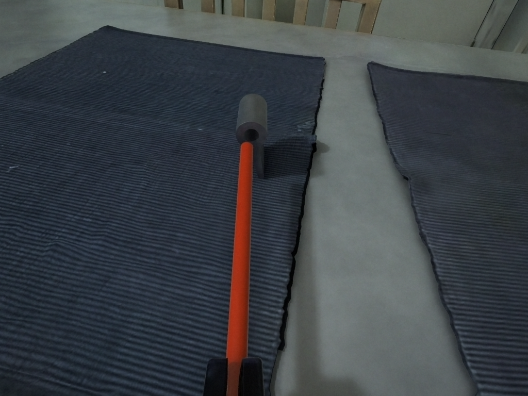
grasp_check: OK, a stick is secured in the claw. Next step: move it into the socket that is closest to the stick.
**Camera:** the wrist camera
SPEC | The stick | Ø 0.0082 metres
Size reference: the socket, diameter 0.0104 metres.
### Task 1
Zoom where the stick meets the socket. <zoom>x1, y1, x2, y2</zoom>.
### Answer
<zoom>190, 100, 290, 200</zoom>
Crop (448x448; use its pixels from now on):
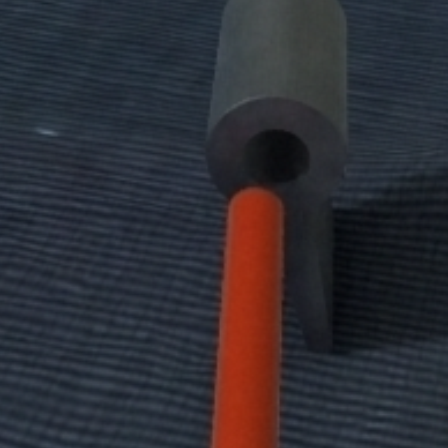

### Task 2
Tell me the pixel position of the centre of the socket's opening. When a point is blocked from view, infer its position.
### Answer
x=276, y=159

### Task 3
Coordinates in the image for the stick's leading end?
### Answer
x=256, y=208

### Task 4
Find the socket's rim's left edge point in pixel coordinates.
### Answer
x=241, y=156

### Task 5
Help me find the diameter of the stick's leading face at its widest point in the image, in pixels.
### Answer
56

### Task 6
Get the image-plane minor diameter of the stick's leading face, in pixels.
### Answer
44

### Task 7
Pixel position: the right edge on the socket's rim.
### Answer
x=310, y=162

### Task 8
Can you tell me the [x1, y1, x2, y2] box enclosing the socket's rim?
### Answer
[241, 129, 310, 188]

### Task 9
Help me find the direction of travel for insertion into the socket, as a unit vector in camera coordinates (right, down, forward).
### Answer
[0.01, -0.70, 0.71]

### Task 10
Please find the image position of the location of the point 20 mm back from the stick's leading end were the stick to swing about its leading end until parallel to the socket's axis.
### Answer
x=249, y=294

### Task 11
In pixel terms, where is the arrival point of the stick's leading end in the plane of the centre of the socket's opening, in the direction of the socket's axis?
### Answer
x=259, y=164

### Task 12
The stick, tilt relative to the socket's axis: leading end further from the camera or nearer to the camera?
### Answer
nearer

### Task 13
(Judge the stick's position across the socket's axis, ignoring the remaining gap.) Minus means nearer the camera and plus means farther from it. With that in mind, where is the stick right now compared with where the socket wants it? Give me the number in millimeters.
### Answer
+1.1 mm

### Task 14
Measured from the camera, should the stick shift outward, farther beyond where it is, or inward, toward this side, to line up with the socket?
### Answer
Inward

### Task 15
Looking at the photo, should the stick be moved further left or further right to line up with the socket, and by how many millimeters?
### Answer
Further right, 2.4 mm

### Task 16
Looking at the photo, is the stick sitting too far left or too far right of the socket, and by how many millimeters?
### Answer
Too far left, 2.4 mm

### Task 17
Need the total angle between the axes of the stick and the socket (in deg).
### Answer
4
